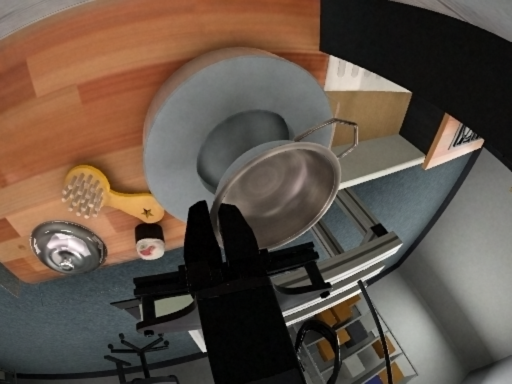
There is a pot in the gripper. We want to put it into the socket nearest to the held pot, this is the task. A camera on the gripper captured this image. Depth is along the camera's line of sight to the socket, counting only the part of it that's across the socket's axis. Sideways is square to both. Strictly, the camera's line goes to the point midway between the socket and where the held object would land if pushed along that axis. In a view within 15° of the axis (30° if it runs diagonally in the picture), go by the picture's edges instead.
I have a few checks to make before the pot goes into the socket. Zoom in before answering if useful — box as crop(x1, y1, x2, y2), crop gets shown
crop(130, 50, 330, 250)
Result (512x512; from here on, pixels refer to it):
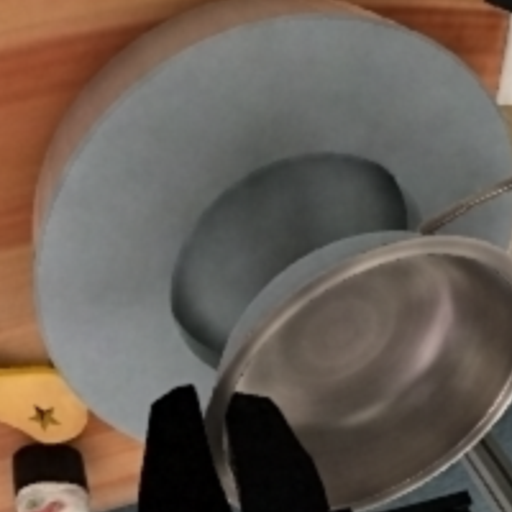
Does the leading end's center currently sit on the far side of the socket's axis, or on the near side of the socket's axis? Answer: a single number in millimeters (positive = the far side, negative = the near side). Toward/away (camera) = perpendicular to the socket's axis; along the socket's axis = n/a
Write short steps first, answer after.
Leading end at (339, 332), socket at (305, 279)
Gap along the axis ≈ 13.9 mm
Pushed straight in, it lands at (320, 303)
Its miss has a component of 29.0 px to the far side
Scale that way ≈ 2.54 px/mm
Offset = 29.0 / 2.54 = 11.4 mm
Answer: 11.4
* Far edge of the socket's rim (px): (354, 354)
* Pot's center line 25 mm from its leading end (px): (379, 391)
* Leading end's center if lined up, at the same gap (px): (323, 307)
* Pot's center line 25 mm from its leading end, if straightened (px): (378, 392)
